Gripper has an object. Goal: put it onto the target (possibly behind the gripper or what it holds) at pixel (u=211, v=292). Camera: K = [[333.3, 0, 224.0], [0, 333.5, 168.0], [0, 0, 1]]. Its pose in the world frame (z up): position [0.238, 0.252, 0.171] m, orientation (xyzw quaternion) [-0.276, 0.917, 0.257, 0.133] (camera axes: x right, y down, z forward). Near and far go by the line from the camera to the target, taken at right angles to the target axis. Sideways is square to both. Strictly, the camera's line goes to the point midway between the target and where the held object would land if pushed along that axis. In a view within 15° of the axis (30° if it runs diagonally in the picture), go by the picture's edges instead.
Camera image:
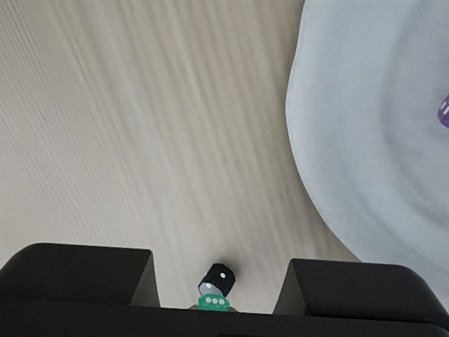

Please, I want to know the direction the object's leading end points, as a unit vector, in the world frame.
[0.40, 0.01, -0.92]
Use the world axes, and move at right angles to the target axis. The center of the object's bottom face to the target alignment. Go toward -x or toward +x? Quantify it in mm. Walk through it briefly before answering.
Move to the right ≈ -2.8 mm, along [-0.99, -0.11, 0.00]
Move further from the camera ≈ 1.2 mm, along [-0.11, 0.99, 0.00]
x: -2.8 × -0.99 + 1.2 × -0.11 = 2.6 mm
Answer: +x, 2.6 mm
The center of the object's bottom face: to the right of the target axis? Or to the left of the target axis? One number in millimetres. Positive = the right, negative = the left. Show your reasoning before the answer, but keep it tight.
Leading end at [212, 301], target at [211, 292]
Gap along the axis ≈ 4.4 mm
Pushed straight on, it lands at [216, 294]
Its miss has a component of 5.9 px to the right
Scale that way ≈ 2.11 px/mm
Offset = 5.9 / 2.11 = 2.8 mm
Answer: 2.8
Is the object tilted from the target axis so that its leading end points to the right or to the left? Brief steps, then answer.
Leading end at [212, 301]
10 mm back along its center line: [211, 321]
If it were straight, that would be at [203, 317]
The difference has a component of 9.1 px to the right
At about 2.29 px/mm, that's 9.1 / 2.29 = 4.0 mm
Its rear end leans asin(4.0 / 10) = 24° that way, so its leading end points to the left
Answer: Left
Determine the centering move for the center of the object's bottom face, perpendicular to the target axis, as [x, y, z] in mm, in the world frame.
[2.7, 1.5, 0.0]
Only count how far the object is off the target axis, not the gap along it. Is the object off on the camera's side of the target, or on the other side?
the camera's side
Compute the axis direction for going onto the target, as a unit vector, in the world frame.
[0.00, 0.00, -1.00]
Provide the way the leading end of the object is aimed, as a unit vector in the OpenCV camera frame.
[0.03, -0.59, 0.81]
